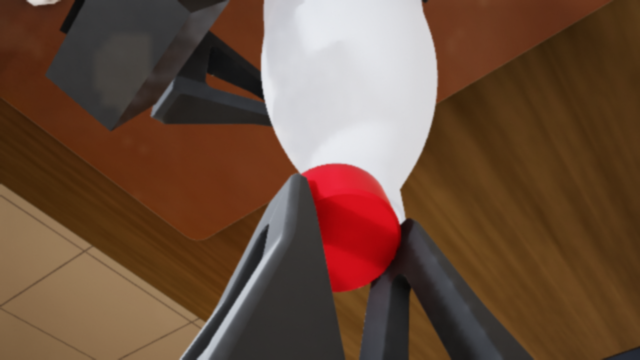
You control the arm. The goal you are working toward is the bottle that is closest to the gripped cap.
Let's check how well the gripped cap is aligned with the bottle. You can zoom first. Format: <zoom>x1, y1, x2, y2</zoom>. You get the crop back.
<zoom>170, 80, 440, 350</zoom>
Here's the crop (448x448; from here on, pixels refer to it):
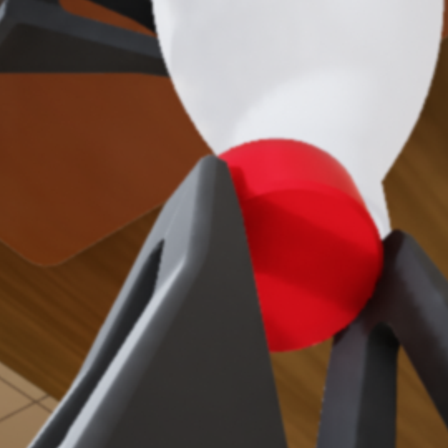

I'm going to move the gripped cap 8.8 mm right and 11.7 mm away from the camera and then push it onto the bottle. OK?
No. Swing the gripped cap's back end 8° left and 12° away from the camera, pivoting on its leading end. Then make that move, and guide it straight on.

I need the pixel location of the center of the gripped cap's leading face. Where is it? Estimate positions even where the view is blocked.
x=269, y=223

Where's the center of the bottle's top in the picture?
x=322, y=239

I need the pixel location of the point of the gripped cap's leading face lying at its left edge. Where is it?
x=175, y=237

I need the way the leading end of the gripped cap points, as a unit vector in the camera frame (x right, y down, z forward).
[-0.14, -0.44, 0.89]

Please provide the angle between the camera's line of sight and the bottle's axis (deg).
44

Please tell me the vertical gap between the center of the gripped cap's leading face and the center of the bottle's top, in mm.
7.1

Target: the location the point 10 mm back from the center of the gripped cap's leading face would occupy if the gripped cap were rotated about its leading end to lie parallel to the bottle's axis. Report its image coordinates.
x=271, y=266

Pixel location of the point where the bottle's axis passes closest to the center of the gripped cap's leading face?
x=325, y=268

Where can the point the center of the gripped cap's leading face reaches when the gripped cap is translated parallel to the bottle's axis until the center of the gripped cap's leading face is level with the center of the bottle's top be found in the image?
x=267, y=194
